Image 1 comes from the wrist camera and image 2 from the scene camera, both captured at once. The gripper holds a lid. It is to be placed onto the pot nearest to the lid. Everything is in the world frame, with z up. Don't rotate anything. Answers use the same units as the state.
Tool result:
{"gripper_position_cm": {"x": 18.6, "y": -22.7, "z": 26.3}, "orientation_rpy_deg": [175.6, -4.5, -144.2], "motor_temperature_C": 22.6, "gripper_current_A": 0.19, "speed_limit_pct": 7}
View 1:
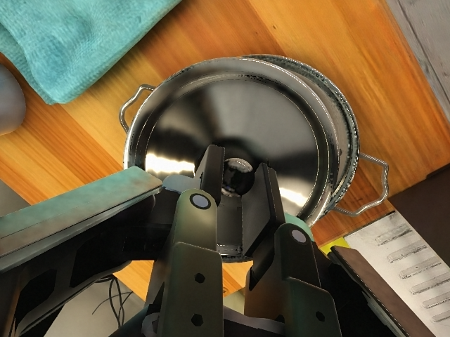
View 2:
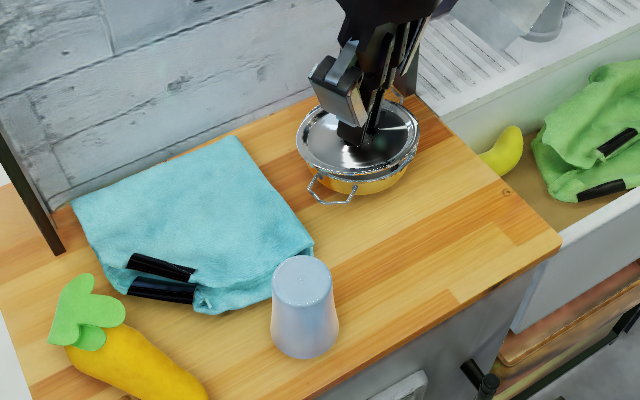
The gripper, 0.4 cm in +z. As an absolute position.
{"x": 18.6, "y": -22.7, "z": 26.7}
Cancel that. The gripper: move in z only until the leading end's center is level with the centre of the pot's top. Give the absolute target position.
{"x": 18.6, "y": -22.7, "z": 25.2}
